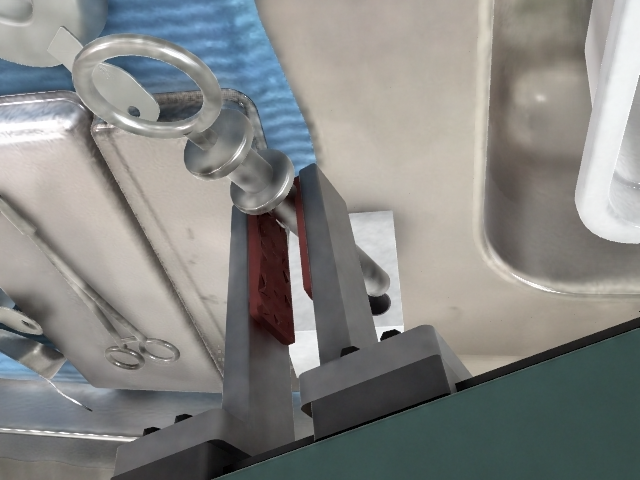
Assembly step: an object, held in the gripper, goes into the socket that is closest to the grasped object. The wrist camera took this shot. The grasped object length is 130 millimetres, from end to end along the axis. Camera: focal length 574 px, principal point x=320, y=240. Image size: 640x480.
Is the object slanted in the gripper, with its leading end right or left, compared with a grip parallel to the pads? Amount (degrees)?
1° right
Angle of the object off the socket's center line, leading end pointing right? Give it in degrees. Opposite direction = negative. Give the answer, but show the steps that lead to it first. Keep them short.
Leading end at x=378, y=284
50 mm back along its center line: x=309, y=226
If it were straight, that would be at x=371, y=182
The difference has a component of 64.2 px left
At about 3.44 px/mm, that's 64.2 / 3.44 = 18.7 mm
Its rear end leans asin(18.7 / 50) = 22° that way, so its leading end points right
Final answer: 22
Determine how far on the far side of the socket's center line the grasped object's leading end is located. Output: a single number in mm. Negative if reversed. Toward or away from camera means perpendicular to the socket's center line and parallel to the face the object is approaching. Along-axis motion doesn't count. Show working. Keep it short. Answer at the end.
Leading end at x=378, y=284, socket at x=374, y=302
Gap along the axis ≈ 18.6 mm
Pushed straight in, it lands at x=381, y=314
Its miss has a component of 11.7 px closer to the camera
Scale that way ≈ 2.16 px/mm
Offset = 11.7 / 2.16 = 5.4 mm
Final answer: -5.4
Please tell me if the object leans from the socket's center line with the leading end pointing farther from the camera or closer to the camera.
farther
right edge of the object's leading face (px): x=391, y=281
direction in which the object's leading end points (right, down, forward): [0.48, 0.40, 0.78]
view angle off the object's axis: 31°
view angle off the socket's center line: 35°
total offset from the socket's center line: 5.8 mm
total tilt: 26°
